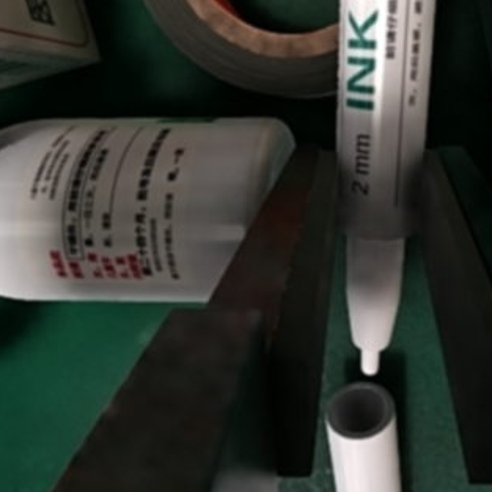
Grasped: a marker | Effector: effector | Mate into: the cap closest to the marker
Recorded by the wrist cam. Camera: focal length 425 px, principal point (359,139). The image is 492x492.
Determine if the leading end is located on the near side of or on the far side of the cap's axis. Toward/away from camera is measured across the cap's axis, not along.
near side

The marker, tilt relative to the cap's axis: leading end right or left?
left

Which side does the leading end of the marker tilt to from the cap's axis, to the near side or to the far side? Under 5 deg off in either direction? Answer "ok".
ok

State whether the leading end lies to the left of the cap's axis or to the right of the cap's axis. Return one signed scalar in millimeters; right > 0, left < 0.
2.7

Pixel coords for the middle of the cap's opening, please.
(359,408)

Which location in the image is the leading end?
(369,372)

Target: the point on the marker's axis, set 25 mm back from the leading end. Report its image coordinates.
(375,259)

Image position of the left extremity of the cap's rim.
(333,412)

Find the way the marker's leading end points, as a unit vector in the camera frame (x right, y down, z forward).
[-0.03, 0.97, 0.25]

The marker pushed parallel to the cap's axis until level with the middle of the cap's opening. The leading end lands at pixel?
(374,423)
